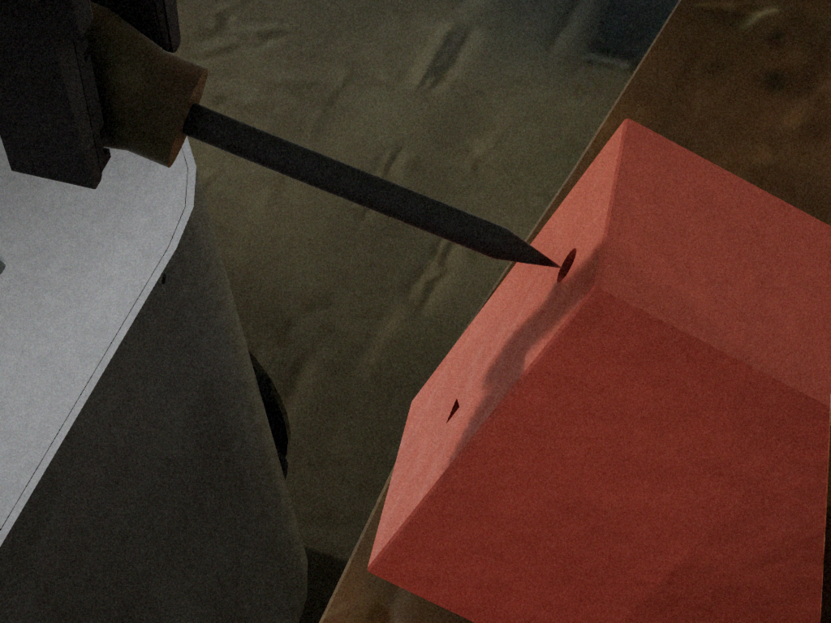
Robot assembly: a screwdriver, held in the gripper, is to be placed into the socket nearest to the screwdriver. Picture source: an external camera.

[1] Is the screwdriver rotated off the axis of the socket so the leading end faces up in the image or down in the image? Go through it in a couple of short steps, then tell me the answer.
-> Leading end at [563, 268]
50 mm back along its center line: [301, 164]
If it were straight, that would be at [313, 139]
The difference has a component of 28.2 px down in the image
At about 5.71 px/mm, that's 28.2 / 5.71 = 4.9 mm
Its rear end leans asin(4.9 / 50) = 6° that way, so its leading end points up in the image
Answer: Up

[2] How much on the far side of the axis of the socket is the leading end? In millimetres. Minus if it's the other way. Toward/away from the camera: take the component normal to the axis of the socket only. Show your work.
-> Leading end at [563, 268], socket at [566, 265]
Gap along the axis ≈ 0.4 mm
Pushed straight in, it lands at [564, 269]
Its miss has a component of 0.3 px toward the camera
Scale that way ≈ 1.3 px/mm
Offset = 0.3 / 1.3 = 0.2 mm
Answer: -0.2

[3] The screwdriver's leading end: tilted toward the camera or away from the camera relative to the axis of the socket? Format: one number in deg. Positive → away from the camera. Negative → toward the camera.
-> -8

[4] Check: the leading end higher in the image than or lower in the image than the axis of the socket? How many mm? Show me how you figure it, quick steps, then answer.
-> Leading end at [563, 268], socket at [566, 265]
Gap along the axis ≈ 0.4 mm
Pushed straight in, it lands at [564, 269]
Its miss has a component of 4.3 px down in the image
Scale that way ≈ 5.63 px/mm
Offset = 4.3 / 5.63 = 0.8 mm
Answer: Lower, 0.8 mm

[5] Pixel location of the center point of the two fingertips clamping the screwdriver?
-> [98, 102]

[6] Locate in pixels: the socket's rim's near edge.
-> [570, 267]

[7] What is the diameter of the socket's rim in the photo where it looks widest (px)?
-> 39 px

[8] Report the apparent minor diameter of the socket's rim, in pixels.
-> 9 px

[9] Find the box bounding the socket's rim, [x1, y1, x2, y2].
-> [556, 248, 576, 282]

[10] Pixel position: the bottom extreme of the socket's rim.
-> [557, 282]

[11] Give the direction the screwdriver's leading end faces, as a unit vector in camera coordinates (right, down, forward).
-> [0.93, 0.37, 0.03]

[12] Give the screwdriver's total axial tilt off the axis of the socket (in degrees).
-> 10 degrees
